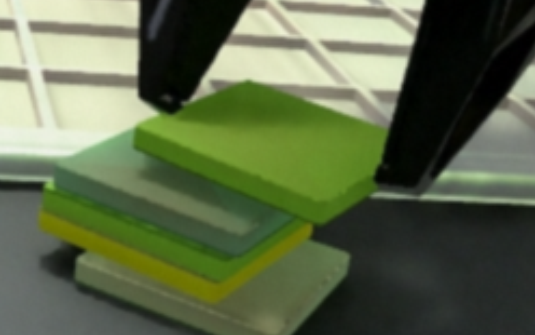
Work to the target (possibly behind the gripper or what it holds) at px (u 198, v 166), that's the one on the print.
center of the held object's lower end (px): (277, 156)
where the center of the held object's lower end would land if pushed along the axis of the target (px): (273, 178)
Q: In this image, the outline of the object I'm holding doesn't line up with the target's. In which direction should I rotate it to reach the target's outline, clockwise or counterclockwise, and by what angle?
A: Counterclockwise, 4°.
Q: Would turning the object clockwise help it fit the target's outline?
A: No.
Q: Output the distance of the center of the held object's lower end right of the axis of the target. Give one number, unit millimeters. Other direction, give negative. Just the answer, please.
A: +10
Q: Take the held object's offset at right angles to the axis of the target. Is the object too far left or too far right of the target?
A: right
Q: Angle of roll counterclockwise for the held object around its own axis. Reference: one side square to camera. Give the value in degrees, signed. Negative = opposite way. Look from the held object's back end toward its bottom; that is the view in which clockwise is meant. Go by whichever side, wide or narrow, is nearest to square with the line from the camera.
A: -27
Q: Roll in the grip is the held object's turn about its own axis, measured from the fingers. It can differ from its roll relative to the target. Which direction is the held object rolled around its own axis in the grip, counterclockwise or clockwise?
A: clockwise
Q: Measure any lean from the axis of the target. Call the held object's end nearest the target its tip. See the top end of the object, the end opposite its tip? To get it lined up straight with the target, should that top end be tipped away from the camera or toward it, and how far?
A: Away from the camera, 2 degrees.
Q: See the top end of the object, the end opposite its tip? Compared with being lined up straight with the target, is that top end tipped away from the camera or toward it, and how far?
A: Toward the camera, 2 degrees.
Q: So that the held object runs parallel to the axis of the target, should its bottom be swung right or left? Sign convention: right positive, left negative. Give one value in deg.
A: 0
